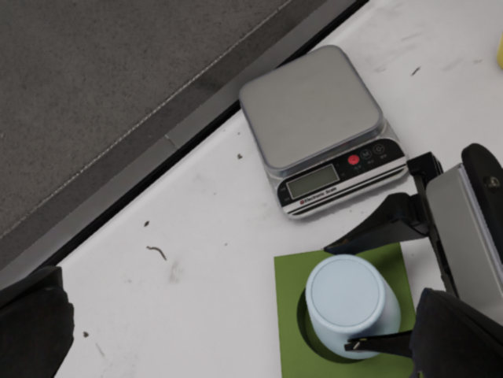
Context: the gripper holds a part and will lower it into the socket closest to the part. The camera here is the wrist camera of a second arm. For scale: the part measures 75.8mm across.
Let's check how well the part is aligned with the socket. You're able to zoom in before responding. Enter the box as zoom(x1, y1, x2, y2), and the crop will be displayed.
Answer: zoom(250, 188, 440, 378)
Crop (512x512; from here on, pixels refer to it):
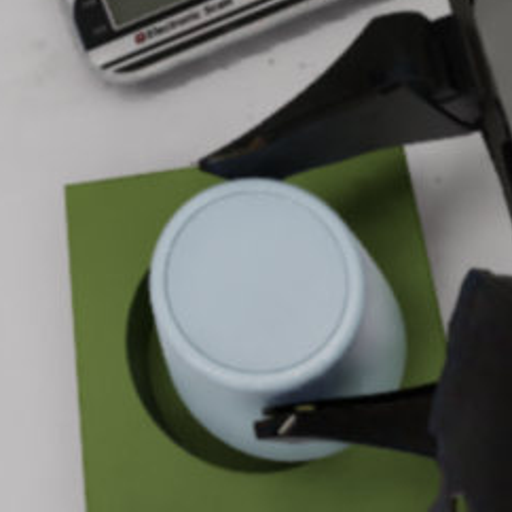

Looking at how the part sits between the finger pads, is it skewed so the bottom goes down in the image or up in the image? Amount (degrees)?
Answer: 1.2 degrees down
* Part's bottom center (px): (281, 336)
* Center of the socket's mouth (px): (248, 339)
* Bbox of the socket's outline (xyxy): [126, 218, 379, 473]
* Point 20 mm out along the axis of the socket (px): (239, 327)
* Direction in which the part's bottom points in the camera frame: [0.30, 0.44, 0.85]

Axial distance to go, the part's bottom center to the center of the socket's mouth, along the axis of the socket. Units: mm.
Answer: Can't tell exactly when looking along the axis: roughly 0 to 14 mm. A look from the side would settle it.
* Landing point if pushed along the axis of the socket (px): (281, 336)
